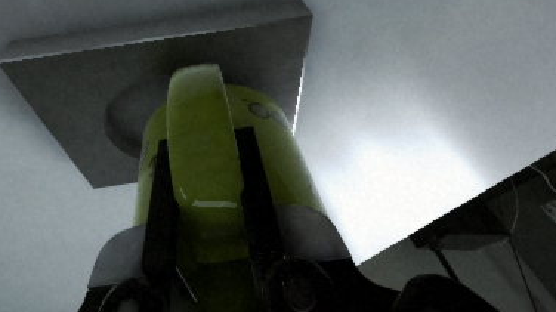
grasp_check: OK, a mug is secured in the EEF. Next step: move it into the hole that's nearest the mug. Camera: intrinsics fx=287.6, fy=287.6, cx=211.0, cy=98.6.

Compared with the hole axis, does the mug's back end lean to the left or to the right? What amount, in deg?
1° left

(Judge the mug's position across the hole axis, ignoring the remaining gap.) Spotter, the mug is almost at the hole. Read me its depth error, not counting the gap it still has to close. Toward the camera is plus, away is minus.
+11.3 mm

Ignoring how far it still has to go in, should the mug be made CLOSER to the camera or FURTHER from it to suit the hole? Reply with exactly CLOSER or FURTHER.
FURTHER

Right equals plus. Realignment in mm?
-27.3 mm

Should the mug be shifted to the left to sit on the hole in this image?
Yes

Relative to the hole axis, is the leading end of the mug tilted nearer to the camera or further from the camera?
Further

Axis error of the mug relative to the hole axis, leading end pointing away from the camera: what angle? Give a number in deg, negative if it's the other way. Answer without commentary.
+3

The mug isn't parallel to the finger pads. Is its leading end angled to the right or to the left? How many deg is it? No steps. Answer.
2° left
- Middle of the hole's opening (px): [171, 126]
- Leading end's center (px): [216, 141]
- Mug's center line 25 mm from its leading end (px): [221, 177]
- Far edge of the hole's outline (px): [176, 163]
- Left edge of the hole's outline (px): [104, 132]
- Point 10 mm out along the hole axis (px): [171, 138]
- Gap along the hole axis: 24.4 mm
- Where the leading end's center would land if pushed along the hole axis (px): [211, 111]
